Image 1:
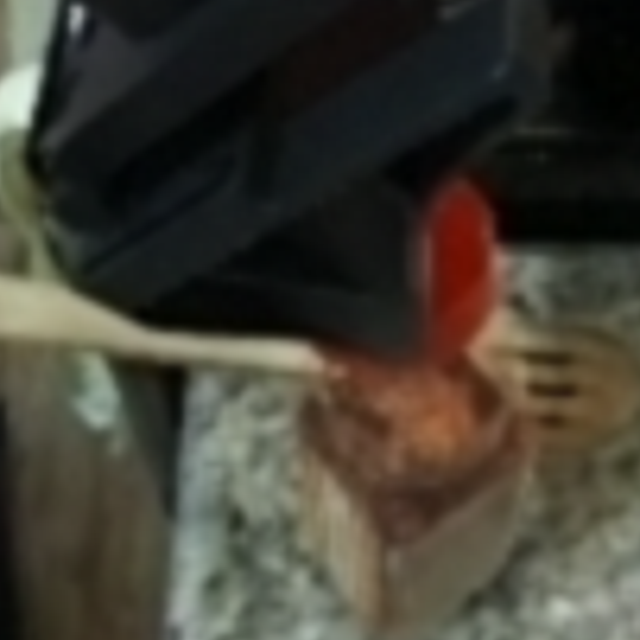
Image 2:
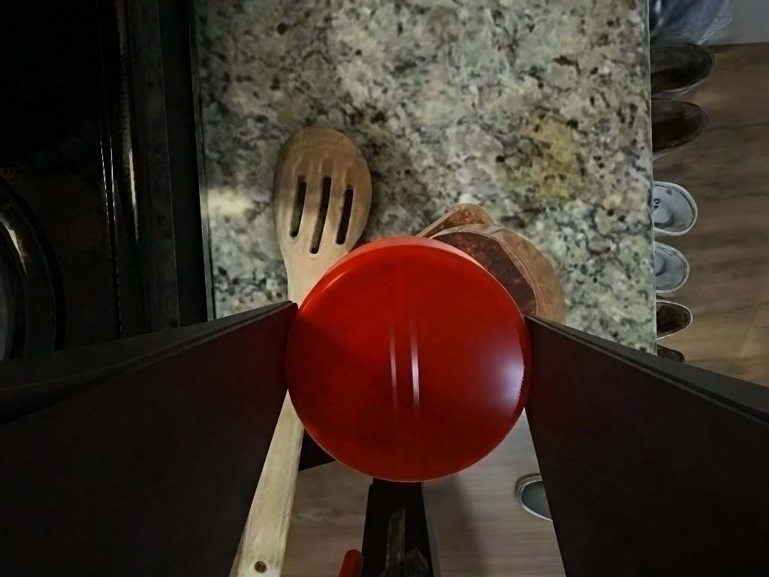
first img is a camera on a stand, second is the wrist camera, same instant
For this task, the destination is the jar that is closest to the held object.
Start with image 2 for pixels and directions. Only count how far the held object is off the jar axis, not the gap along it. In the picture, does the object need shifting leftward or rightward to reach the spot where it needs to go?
It needs shifting rightward.
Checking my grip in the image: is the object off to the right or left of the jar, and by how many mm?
Left, 19.7 mm
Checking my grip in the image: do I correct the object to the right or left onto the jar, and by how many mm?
Right, 19.7 mm
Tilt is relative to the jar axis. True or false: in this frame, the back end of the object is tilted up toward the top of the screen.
False
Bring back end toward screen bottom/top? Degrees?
Toward screen top, 8°
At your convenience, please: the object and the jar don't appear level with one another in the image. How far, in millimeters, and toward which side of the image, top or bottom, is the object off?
Toward the bottom, 6.9 mm
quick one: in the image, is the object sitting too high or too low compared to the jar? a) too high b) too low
b
